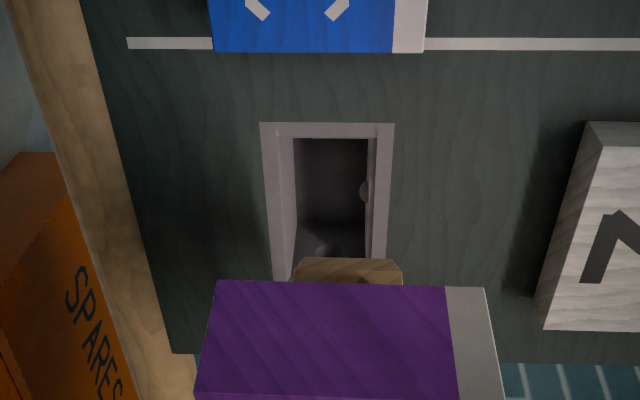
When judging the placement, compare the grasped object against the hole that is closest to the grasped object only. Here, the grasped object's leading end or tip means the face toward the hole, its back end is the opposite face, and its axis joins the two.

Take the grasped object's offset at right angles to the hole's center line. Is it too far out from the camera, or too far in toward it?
Too far out from the camera, 2 mm.
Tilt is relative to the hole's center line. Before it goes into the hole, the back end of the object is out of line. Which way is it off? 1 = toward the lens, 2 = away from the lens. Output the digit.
2
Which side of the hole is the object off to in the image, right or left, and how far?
Right, 5 mm
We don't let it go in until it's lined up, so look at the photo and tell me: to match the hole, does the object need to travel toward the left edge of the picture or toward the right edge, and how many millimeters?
Toward the left edge, 5 mm
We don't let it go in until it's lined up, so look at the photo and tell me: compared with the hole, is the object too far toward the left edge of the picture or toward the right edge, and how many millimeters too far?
Toward the right edge, 5 mm
